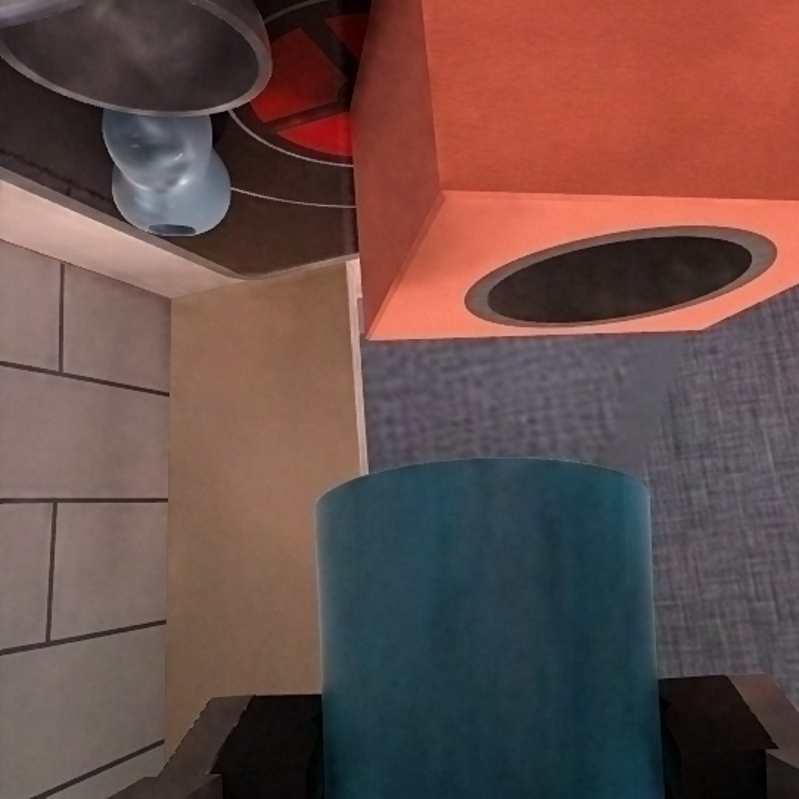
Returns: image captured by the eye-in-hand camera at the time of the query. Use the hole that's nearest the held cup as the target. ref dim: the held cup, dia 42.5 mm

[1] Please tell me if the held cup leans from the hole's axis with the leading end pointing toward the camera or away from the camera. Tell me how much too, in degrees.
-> Away, 14 degrees

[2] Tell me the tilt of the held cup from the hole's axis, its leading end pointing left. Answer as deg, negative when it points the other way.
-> -2

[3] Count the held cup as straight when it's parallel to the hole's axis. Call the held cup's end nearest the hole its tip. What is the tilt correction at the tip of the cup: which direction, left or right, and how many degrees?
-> Left, 2°

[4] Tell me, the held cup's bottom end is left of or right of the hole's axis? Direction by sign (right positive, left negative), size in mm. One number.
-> -23.6

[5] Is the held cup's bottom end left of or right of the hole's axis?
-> Left

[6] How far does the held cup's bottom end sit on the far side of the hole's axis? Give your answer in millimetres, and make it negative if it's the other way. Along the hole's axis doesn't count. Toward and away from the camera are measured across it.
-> -23.1

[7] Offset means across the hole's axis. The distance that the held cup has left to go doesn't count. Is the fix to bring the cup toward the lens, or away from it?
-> Away from the lens, 23.1 mm.

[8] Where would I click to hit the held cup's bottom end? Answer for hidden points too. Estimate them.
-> [481, 507]

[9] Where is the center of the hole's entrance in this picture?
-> [615, 286]

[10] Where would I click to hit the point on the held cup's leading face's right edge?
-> [648, 494]

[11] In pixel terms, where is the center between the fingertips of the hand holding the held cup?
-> [491, 735]

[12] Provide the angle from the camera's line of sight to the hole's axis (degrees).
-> 74 degrees

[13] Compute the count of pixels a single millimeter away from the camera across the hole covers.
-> 1.8

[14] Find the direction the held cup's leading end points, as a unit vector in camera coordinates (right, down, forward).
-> [-0.04, -0.88, 0.47]

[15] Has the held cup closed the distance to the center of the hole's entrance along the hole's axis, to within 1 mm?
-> No

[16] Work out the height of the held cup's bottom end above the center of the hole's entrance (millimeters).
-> 33.8 mm

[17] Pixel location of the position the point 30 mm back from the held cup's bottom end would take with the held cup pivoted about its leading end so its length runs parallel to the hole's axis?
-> [508, 765]

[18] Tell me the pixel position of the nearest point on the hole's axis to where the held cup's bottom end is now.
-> [648, 490]

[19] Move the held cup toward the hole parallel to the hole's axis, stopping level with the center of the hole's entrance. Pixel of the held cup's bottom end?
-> [456, 262]
